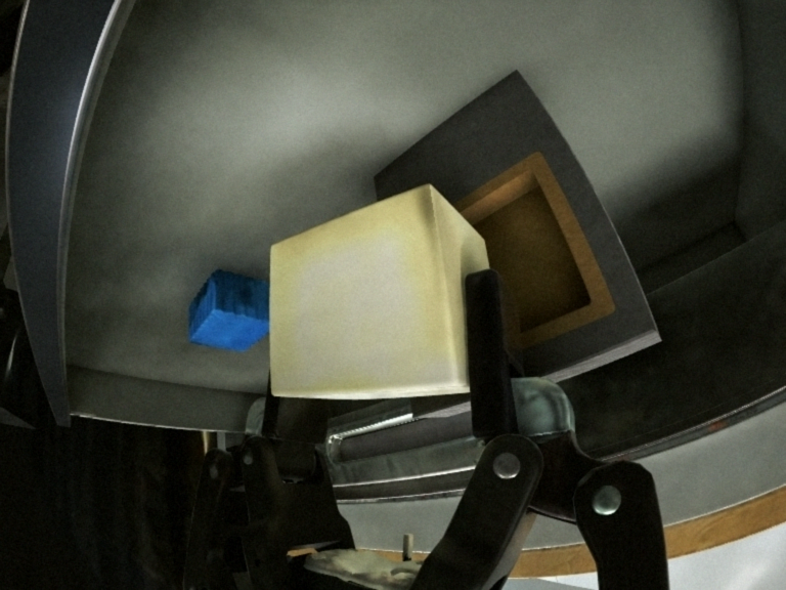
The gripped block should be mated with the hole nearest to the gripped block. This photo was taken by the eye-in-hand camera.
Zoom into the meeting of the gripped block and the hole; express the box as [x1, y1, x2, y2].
[180, 100, 650, 570]
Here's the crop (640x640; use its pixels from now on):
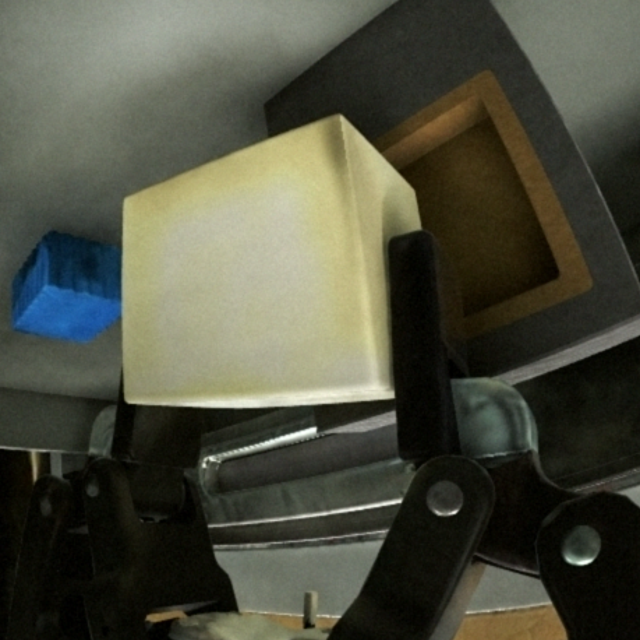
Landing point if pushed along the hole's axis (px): (345, 313)

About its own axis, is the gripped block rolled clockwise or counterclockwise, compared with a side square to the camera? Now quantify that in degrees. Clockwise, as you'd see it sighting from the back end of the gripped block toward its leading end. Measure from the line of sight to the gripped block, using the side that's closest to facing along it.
Counterclockwise, 24 degrees
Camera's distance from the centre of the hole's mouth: 12.2 cm
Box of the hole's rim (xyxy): [307, 90, 560, 368]
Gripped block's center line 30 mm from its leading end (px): (248, 284)

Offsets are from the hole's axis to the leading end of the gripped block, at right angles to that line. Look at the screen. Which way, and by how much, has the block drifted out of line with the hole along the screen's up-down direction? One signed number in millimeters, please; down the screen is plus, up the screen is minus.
+24.2 mm
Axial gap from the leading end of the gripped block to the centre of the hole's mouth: 8.6 mm
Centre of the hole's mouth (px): (413, 230)
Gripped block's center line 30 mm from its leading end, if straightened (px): (223, 280)
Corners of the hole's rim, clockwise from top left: (307, 200), (481, 90), (560, 276), (339, 368)

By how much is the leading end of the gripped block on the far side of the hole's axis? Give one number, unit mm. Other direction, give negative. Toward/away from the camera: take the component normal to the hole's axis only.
10.2
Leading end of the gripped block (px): (323, 307)

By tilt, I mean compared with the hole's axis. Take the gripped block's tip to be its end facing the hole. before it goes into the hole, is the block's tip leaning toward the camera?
no

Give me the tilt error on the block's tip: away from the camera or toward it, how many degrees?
Away from the camera, 13°

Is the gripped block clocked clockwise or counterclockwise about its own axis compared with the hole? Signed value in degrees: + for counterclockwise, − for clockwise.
-10
